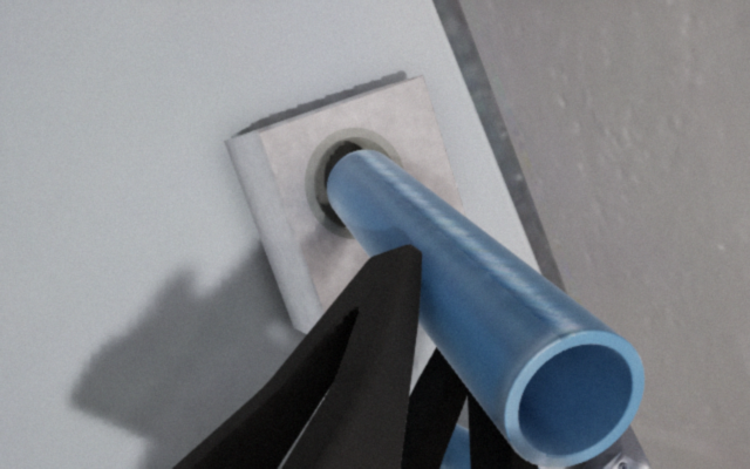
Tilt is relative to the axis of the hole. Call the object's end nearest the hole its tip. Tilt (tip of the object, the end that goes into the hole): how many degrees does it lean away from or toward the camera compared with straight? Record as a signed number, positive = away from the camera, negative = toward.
10.7°

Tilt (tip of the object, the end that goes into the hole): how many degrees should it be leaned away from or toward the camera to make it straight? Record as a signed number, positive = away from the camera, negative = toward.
-10.7°

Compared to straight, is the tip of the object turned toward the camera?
No

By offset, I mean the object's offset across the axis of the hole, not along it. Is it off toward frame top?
No

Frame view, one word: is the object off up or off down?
down

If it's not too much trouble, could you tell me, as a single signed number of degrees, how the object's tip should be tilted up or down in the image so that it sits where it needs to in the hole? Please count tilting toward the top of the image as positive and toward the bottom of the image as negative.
-15.3°

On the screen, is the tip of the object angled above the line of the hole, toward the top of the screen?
Yes

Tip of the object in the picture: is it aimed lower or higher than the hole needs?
higher
